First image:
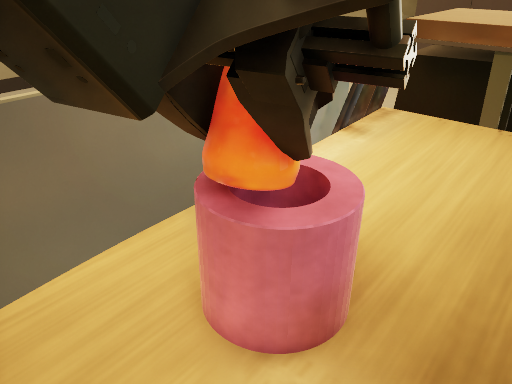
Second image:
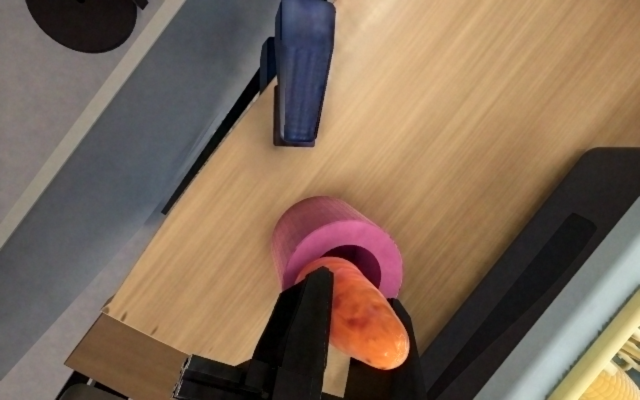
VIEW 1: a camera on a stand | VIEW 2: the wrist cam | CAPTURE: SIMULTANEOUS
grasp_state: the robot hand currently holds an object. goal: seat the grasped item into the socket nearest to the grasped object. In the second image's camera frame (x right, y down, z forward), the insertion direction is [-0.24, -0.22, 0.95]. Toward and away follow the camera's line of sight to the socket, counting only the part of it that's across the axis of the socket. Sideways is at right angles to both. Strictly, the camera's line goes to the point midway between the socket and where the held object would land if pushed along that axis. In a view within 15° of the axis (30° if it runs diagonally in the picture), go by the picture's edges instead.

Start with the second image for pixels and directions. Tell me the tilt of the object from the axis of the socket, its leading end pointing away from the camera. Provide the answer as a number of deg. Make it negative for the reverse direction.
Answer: 5

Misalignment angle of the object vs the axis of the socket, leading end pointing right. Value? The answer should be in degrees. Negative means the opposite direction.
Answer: -10

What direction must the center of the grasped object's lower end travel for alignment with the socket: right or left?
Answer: Right
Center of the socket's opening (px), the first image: (278,182)
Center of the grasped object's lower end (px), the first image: (248,178)
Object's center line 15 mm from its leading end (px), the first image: (254,135)
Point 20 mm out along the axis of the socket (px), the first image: (280,127)
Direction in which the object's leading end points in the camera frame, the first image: [-0.12, 0.94, 0.32]
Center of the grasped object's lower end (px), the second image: (325,290)
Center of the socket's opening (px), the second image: (345,281)
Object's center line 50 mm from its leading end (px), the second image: (383,341)
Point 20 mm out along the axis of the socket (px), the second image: (360,303)
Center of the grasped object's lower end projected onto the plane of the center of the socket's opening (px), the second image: (323,287)
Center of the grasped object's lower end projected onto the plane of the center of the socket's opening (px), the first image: (248,184)
